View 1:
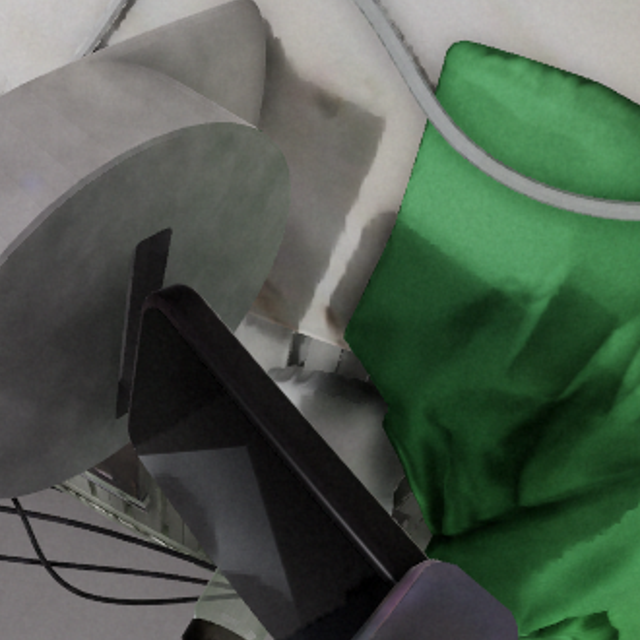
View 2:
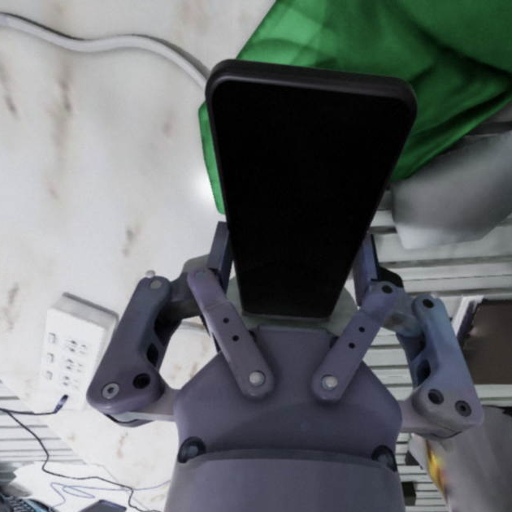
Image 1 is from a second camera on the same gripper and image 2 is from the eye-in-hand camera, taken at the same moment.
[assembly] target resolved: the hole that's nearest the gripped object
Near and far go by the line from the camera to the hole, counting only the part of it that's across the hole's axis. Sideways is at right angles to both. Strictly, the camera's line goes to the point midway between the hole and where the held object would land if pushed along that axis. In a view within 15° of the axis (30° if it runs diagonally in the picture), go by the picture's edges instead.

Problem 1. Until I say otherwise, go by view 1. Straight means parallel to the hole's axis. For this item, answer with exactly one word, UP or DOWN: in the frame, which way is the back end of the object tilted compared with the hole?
DOWN
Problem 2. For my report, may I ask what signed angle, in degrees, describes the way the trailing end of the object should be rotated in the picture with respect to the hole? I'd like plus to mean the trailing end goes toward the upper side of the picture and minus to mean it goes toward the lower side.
+9.2°
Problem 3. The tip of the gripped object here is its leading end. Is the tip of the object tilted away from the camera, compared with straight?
Yes
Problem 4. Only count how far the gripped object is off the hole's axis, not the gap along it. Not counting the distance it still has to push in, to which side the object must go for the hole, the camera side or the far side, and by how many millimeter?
To the far side, 2 mm.
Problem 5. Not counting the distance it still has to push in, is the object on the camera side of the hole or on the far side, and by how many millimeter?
On the camera side, 2 mm.
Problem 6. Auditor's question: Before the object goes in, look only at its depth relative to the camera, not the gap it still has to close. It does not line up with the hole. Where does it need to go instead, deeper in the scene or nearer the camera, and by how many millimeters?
Deeper in the scene, 2 mm
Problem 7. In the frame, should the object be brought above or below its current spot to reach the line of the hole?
Above
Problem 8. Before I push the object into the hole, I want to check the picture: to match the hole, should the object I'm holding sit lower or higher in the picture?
higher
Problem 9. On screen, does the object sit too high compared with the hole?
No
